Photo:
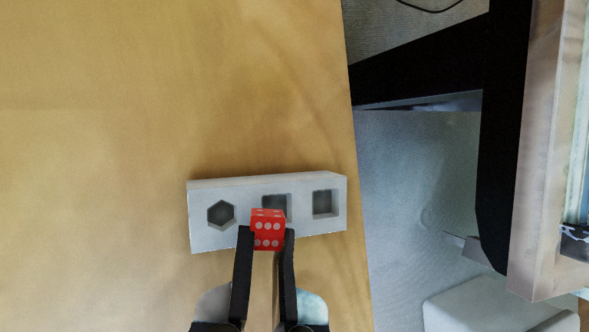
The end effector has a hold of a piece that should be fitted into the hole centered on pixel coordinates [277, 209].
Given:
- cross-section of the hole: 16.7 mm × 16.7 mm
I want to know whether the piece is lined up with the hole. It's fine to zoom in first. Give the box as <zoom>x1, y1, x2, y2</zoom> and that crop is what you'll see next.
<zoom>200, 140, 320, 260</zoom>
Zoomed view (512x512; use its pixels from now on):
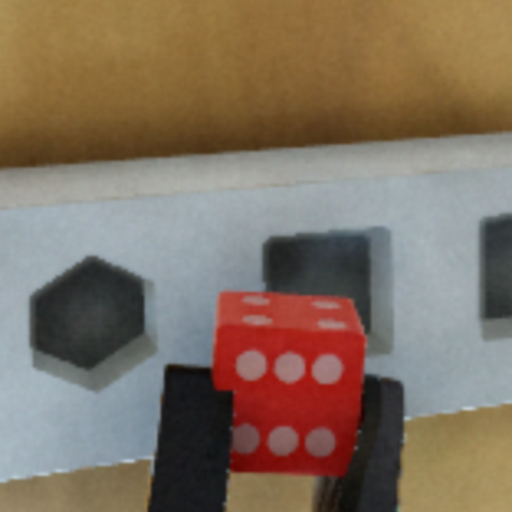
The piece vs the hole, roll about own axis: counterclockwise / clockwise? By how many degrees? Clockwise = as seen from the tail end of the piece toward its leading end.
Clockwise, 7 deg
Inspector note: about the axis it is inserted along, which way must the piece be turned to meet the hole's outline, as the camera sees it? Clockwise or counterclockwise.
counterclockwise
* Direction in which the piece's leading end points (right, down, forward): [-0.13, -0.12, 0.98]
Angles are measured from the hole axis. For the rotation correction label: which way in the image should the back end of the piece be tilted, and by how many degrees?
Right, 13°
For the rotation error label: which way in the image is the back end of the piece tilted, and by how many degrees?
Left, 13°
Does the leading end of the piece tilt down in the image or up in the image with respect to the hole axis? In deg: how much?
0 deg
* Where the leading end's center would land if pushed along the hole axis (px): (245,320)
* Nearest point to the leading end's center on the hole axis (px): (373,332)
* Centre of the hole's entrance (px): (330,297)
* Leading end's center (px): (280,358)
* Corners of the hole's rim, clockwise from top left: (262,237), (391,225), (394,353), (267,370)
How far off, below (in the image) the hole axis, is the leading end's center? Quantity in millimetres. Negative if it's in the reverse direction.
+1.8
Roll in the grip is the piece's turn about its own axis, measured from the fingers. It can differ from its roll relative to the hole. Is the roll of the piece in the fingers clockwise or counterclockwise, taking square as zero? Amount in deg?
Counterclockwise, 1 deg
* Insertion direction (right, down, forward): [-0.35, -0.11, 0.93]
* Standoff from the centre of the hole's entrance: 16.3 mm
